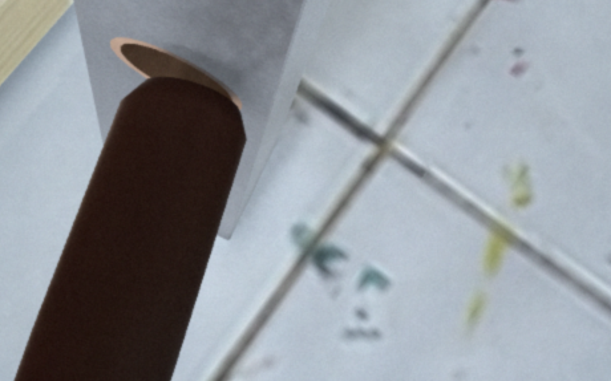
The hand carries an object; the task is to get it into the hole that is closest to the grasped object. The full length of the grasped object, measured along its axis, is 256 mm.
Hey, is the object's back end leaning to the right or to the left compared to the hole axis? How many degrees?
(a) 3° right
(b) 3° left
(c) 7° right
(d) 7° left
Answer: c

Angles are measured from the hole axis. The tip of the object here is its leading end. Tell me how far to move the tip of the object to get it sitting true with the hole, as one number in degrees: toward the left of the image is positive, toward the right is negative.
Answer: -7°

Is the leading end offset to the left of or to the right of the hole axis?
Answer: Right

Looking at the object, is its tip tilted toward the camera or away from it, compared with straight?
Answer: away

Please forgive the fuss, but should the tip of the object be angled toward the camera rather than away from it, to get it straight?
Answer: Yes

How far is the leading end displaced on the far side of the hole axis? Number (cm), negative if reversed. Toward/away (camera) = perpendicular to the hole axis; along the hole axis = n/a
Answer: -1.3
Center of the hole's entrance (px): [176, 75]
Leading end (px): [191, 101]
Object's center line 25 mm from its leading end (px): [151, 216]
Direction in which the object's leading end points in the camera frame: [0.22, -0.86, 0.46]
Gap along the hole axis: 0.7 cm
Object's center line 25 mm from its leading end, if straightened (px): [131, 215]
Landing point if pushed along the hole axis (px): [208, 68]
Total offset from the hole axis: 1.4 cm
